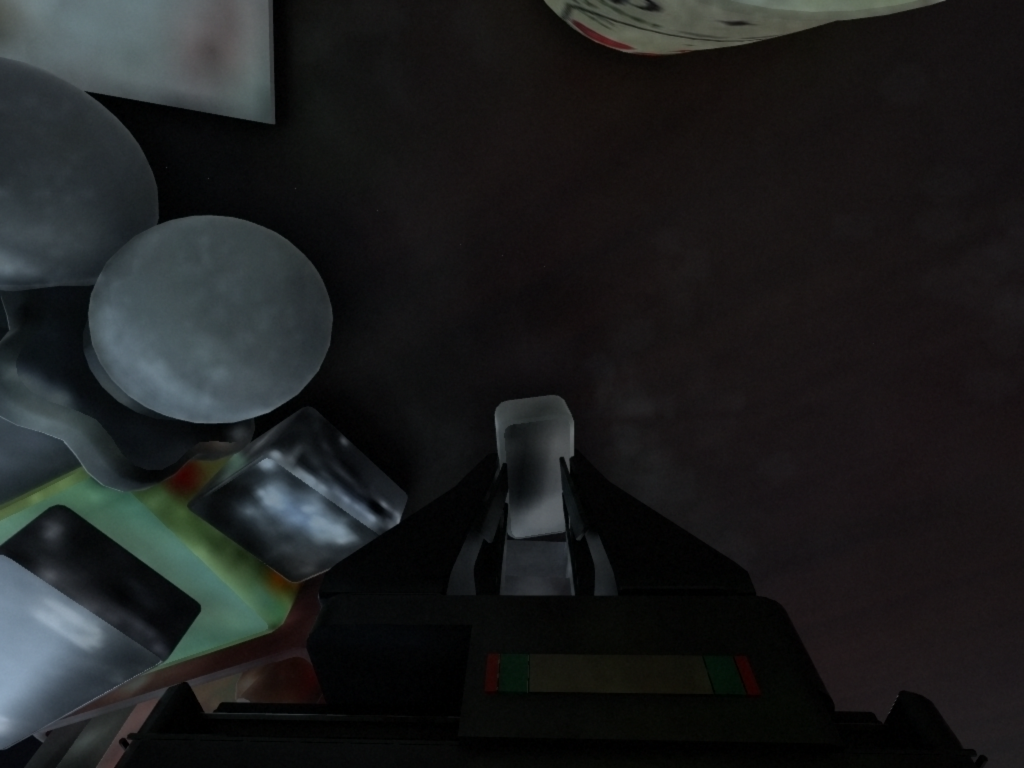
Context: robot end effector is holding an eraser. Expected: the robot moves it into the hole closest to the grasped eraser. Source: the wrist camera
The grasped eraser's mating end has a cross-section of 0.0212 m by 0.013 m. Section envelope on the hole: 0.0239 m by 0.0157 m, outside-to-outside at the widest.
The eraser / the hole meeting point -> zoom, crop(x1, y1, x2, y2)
crop(360, 310, 660, 610)
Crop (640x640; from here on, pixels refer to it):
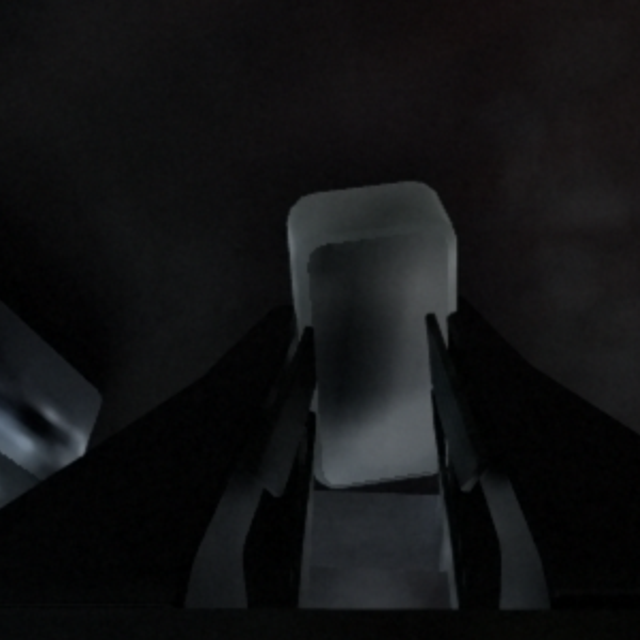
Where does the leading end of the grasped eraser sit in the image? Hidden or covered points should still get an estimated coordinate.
[378, 455]
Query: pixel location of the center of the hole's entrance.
[374, 529]
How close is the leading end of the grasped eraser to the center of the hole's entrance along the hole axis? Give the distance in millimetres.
14.9 mm
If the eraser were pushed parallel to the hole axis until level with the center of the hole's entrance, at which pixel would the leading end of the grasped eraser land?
[375, 529]
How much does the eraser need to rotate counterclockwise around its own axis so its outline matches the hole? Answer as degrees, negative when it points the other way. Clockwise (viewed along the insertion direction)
-10
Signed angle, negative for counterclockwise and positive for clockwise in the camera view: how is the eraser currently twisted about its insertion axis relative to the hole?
-10°
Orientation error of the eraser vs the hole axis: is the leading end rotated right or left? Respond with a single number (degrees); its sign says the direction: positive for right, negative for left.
4
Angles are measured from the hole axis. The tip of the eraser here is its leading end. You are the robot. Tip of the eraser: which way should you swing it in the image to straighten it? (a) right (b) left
b
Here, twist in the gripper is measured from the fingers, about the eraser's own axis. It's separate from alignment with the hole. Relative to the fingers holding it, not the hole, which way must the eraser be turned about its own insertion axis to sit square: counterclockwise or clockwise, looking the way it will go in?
Clockwise
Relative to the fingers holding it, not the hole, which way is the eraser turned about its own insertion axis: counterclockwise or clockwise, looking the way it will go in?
Counterclockwise
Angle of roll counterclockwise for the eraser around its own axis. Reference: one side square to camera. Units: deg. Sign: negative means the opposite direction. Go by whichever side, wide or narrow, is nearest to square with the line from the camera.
8
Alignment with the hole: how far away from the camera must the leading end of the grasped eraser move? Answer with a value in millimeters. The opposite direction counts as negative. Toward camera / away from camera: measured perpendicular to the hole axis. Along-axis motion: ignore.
0.1
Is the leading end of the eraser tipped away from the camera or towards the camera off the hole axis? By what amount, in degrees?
towards, 1 deg
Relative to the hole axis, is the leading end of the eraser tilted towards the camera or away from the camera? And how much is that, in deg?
towards, 1 deg
